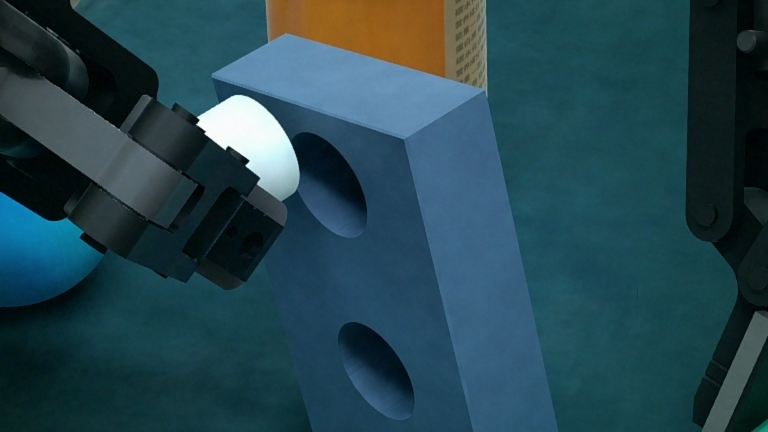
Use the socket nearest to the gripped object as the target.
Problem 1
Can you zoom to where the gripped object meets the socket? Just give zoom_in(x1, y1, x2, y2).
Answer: zoom_in(120, 0, 440, 320)
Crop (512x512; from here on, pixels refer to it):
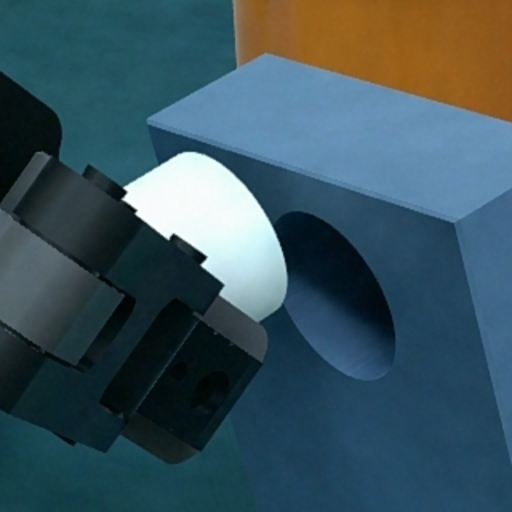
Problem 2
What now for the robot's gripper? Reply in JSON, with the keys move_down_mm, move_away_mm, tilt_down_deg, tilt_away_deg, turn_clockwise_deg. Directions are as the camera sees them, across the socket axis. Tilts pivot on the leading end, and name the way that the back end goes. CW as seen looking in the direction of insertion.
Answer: {"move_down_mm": 14.7, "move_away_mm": -4.4, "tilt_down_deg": -1, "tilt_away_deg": -1, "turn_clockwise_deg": 0}
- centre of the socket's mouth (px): [331, 296]
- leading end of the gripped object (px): [226, 233]
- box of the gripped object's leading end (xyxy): [166, 151, 288, 313]
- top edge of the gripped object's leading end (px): [177, 155]
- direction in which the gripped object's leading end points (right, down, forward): [0.72, -0.49, 0.49]
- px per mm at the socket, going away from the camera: 3.6
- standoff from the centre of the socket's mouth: 6 mm
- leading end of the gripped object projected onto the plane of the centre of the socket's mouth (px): [262, 212]
